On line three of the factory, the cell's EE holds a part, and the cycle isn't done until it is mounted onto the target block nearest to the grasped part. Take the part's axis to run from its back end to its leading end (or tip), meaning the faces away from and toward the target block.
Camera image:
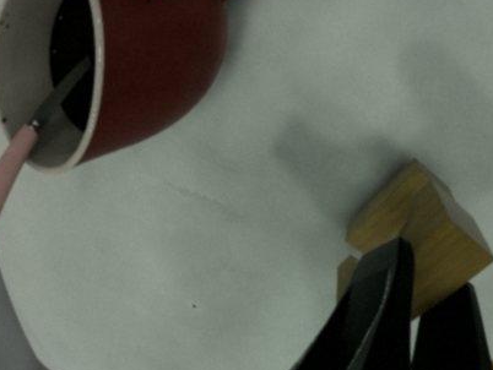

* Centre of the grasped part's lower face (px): x=403, y=243
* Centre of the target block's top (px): x=398, y=221
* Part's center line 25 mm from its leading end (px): x=413, y=284
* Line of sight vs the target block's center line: 33 degrees
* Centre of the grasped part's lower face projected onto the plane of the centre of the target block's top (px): x=399, y=209
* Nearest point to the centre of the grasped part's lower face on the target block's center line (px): x=402, y=256
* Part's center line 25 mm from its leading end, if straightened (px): x=408, y=282

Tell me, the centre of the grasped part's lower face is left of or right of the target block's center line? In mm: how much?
Right, 1.4 mm

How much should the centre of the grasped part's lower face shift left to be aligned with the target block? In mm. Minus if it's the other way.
1.4

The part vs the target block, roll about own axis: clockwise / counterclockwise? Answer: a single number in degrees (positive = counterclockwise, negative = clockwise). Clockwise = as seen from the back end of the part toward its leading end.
-1

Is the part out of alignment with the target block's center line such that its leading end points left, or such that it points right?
Left

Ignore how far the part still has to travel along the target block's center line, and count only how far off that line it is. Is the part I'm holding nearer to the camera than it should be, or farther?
It's nearer than it should be.

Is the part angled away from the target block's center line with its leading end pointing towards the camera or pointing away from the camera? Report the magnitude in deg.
Towards, 3 degrees

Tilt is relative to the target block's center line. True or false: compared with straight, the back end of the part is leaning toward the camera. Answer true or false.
false
